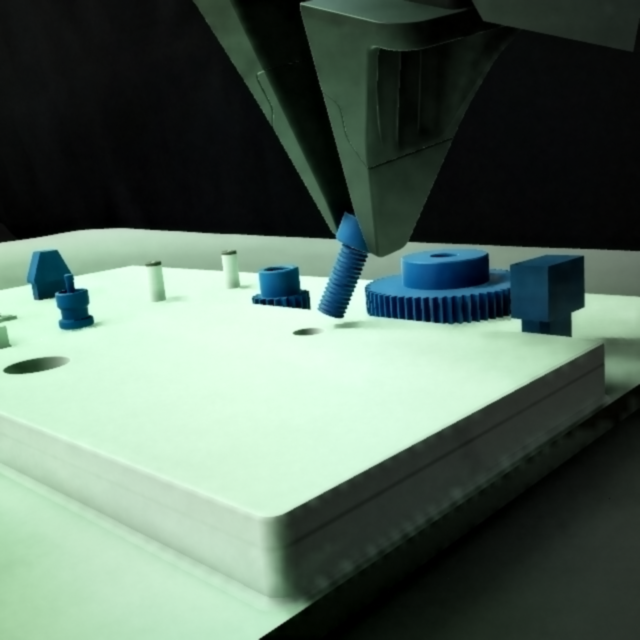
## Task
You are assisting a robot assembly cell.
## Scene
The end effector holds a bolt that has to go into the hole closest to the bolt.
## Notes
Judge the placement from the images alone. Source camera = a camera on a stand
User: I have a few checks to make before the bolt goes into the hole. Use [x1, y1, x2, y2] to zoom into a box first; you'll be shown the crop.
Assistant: [240, 210, 420, 390]
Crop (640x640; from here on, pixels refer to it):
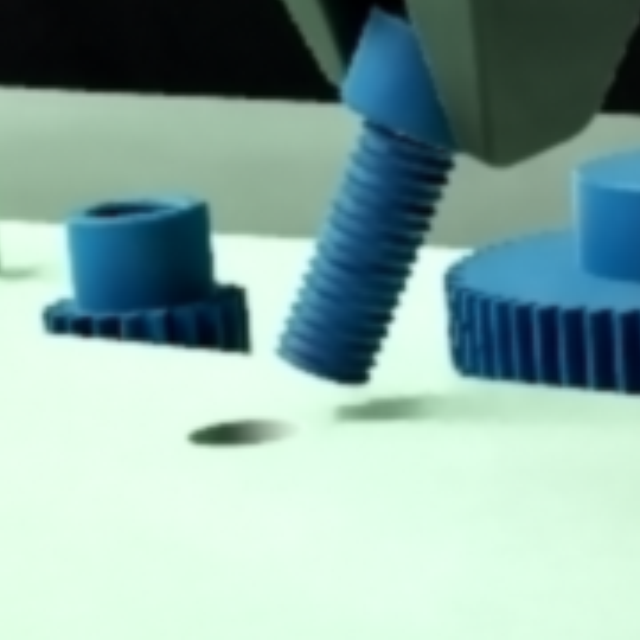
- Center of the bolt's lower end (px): [320, 366]
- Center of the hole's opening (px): [246, 431]
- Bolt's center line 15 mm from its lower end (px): [387, 192]
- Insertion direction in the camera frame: [0.09, 0.97, 0.21]
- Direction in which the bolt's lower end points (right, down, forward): [-0.35, 0.91, 0.23]
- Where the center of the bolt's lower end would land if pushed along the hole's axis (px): [324, 411]
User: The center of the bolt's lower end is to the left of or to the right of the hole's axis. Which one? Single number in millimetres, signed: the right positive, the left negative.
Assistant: 6.3
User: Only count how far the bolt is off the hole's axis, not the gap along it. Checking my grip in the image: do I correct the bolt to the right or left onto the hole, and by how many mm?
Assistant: Left, 6.3 mm
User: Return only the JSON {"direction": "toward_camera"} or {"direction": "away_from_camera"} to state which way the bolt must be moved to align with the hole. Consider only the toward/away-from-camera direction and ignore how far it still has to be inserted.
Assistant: {"direction": "toward_camera"}
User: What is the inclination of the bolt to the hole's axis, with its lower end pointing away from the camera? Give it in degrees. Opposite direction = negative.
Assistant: 3
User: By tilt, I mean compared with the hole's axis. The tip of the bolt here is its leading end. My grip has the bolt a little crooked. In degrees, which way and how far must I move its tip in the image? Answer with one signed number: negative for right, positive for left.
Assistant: -25°
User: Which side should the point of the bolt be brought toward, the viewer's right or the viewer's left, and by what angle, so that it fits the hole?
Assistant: The viewer's right, 25°
